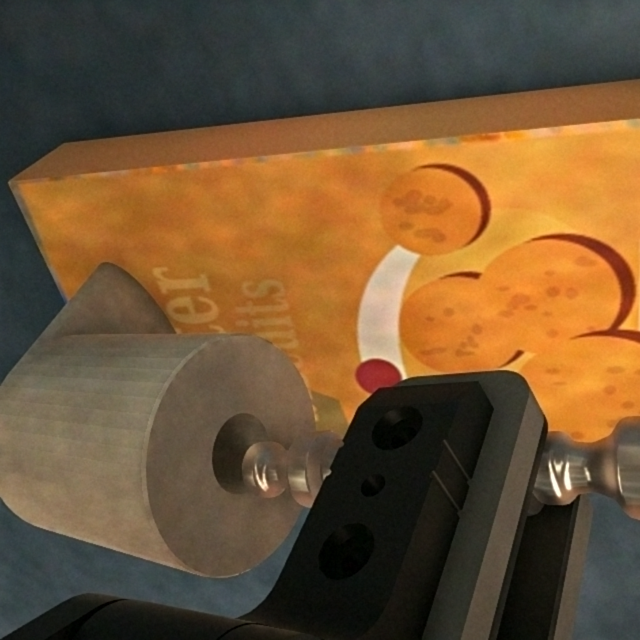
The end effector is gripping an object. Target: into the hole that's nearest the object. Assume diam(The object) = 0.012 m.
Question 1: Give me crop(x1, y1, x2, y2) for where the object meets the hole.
crop(140, 370, 360, 590)
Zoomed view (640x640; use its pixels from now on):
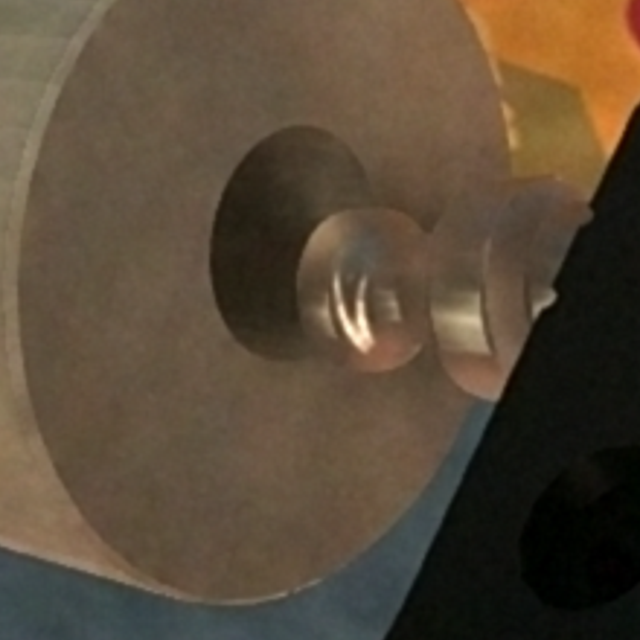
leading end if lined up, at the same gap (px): [303, 243]
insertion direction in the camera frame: [-0.78, 0.02, 0.63]
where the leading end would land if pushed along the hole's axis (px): [329, 288]

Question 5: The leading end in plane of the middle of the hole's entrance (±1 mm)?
yes

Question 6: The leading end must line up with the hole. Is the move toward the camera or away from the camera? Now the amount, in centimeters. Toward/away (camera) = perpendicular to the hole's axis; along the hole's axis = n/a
toward, 0.3 cm
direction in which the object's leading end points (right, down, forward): [-0.78, 0.13, 0.61]
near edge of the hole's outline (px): [211, 229]
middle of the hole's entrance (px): [296, 243]
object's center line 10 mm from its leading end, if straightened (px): [467, 309]

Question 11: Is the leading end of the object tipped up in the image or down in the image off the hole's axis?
down

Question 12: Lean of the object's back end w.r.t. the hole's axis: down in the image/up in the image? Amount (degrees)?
up, 6 degrees
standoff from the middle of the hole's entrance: 0.1 cm
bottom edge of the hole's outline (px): [277, 362]
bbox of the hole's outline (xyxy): [209, 125, 376, 361]
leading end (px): [336, 289]
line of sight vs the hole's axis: 46 degrees
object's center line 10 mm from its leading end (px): [468, 288]
